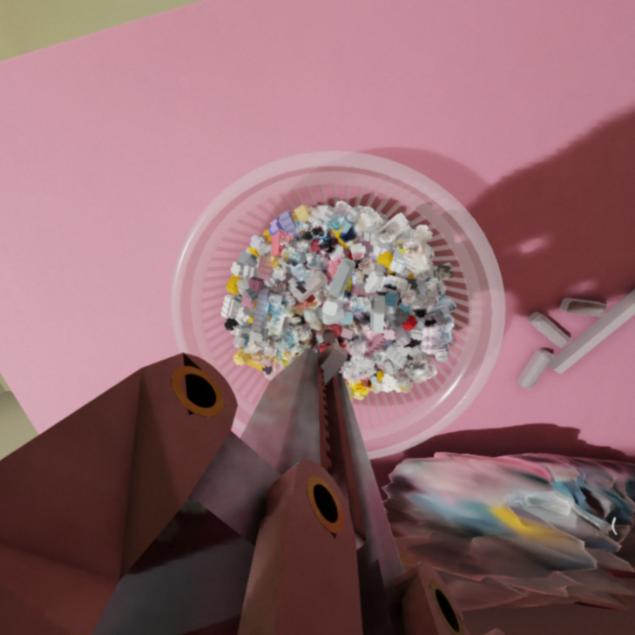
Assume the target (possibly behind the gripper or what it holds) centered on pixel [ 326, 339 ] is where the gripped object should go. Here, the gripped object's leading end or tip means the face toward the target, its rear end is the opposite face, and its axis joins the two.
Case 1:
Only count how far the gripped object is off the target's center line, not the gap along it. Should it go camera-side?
No.

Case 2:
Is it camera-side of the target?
Yes.
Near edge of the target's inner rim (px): (359, 165)
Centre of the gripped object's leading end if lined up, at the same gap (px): (318, 384)
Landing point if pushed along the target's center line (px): (329, 324)
